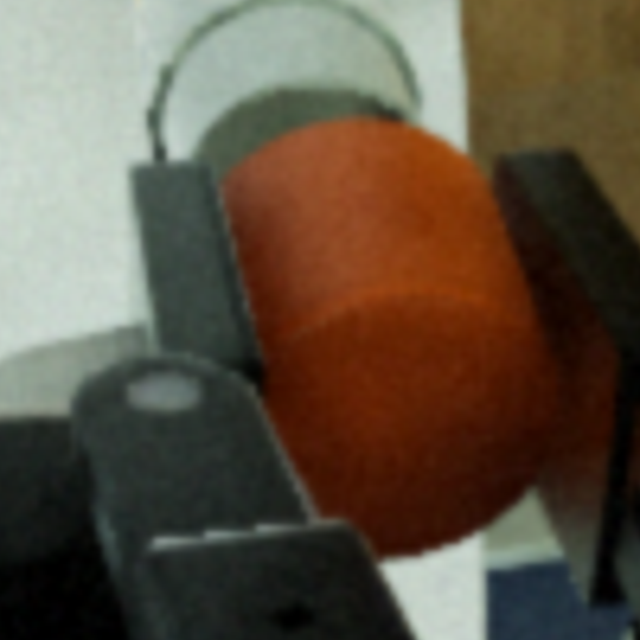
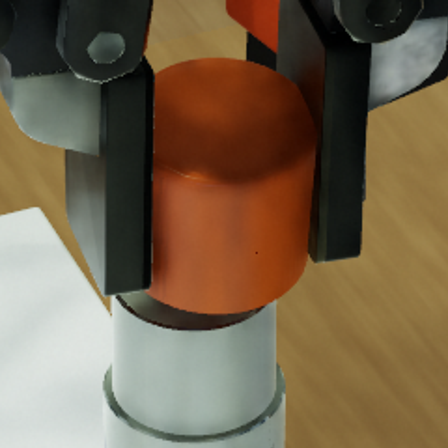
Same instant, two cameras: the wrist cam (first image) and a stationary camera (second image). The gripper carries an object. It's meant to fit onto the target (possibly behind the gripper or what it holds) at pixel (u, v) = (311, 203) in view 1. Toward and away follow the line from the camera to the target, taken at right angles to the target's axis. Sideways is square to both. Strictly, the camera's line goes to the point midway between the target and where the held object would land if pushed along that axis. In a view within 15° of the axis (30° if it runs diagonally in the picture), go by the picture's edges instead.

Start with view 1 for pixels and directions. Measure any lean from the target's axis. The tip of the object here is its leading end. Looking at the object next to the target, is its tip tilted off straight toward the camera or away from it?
Its tip is tilted off toward the camera.
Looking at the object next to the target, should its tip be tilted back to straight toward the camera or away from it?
Its tip should be tilted back away from the camera.
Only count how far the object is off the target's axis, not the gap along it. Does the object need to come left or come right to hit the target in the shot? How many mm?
Left, 1.6 mm
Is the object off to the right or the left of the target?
It's off to the right.
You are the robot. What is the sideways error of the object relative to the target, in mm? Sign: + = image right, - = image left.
+1.6 mm
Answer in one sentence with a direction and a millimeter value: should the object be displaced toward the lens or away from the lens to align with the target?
It should be displaced 2.4 mm toward the lens.
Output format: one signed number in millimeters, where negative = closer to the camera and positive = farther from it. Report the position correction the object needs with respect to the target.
-2.4
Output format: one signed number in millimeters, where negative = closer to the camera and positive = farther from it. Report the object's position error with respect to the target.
2.4
